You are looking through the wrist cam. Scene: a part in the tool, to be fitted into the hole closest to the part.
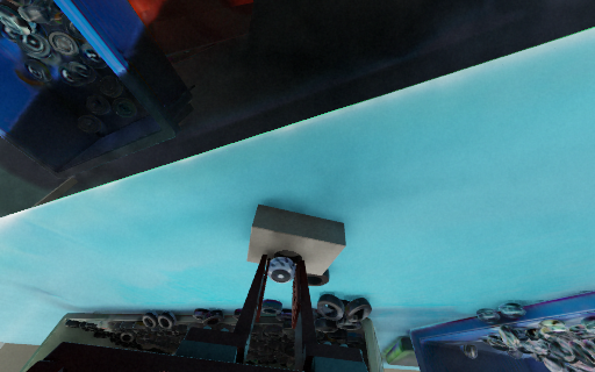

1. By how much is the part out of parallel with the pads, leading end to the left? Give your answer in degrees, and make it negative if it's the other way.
0

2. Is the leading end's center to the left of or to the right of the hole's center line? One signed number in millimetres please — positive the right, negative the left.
-3.9

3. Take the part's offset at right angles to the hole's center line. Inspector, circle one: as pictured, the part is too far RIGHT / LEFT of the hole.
Left

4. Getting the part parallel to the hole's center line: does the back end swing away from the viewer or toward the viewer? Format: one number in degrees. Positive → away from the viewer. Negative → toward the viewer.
15

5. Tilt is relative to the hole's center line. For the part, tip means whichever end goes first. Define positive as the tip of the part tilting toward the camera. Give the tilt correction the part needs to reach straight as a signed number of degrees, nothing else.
15

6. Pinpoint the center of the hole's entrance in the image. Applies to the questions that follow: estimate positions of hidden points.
[287, 257]

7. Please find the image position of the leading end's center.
[282, 264]

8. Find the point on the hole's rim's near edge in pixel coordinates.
[289, 250]

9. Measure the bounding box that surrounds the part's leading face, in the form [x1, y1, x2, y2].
[270, 255, 294, 272]

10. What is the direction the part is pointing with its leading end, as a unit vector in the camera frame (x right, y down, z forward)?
[0.04, -0.48, 0.87]

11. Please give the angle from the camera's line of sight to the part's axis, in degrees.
50

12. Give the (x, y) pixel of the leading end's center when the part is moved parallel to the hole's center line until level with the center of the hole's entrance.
[283, 259]

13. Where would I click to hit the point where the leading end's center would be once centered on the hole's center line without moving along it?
[287, 262]

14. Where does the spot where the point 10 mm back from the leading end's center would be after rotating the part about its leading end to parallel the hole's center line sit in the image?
[280, 276]
